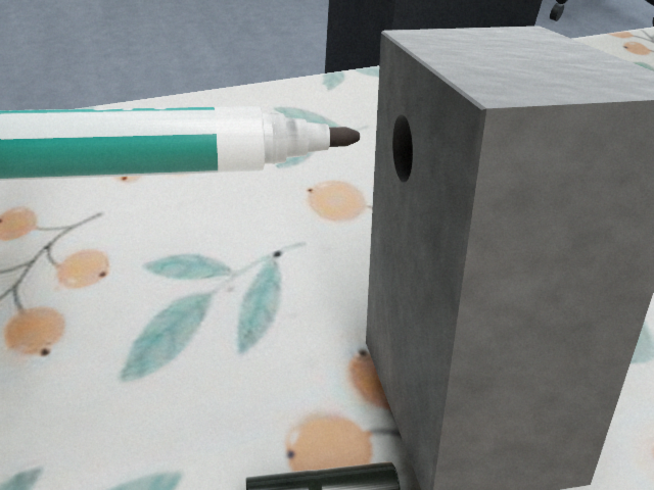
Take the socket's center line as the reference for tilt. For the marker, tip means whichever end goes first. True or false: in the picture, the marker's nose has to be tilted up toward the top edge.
True

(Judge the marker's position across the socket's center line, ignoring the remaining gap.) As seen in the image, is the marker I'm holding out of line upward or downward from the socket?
upward

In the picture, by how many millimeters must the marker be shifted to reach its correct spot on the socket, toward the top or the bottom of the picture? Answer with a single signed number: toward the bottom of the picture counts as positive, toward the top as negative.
+4 mm

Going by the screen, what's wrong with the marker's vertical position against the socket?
It's high
